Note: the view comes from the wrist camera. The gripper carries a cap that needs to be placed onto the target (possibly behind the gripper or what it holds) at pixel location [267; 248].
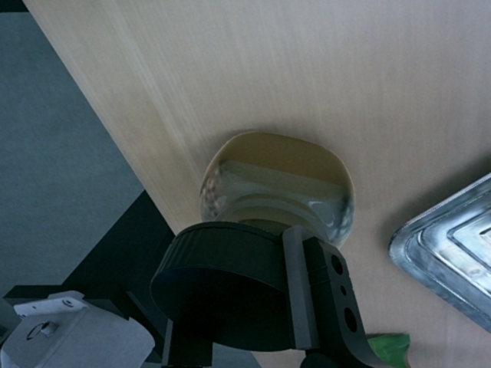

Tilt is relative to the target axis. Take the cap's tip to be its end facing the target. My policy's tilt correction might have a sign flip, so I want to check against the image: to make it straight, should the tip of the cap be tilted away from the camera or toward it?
The tip should be tilted away from the camera.

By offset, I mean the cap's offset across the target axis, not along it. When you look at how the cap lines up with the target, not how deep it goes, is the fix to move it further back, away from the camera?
Yes

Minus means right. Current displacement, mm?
10.9 mm
